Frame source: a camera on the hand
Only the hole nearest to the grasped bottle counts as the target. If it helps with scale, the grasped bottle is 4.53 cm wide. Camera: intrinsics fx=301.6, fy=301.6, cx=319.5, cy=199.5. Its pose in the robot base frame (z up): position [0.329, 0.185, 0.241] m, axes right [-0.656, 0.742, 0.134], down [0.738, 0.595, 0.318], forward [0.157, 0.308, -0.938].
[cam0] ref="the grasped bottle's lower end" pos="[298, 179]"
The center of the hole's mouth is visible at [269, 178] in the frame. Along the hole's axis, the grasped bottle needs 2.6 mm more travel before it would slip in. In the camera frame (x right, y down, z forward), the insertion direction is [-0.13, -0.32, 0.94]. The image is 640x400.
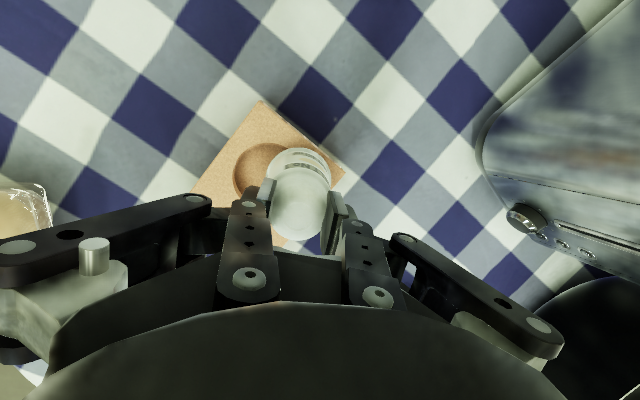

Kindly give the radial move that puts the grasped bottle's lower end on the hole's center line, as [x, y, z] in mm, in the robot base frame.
[13.0, -15.7, 0.0]
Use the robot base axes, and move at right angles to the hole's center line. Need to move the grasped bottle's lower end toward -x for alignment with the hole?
no
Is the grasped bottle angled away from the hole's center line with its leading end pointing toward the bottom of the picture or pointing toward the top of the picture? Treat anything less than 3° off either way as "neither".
neither
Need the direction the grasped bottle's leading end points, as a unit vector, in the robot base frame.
[-0.04, 0.06, -1.00]
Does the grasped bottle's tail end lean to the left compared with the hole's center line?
yes
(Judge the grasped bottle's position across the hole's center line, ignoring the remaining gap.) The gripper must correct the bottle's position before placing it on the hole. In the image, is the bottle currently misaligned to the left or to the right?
To the right
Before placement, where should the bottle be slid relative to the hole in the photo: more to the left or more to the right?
It should be slid more to the left.
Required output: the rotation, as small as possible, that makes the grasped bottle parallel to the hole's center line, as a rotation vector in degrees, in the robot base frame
[-4, -2, 0]
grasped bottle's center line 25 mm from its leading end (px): [298, 189]
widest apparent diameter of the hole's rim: 73 px
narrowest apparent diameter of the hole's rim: 69 px
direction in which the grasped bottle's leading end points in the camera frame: [-0.06, -0.31, 0.95]
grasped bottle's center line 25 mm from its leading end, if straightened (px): [301, 190]
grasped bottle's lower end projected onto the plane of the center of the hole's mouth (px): [298, 178]
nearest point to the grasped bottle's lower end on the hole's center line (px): [269, 179]
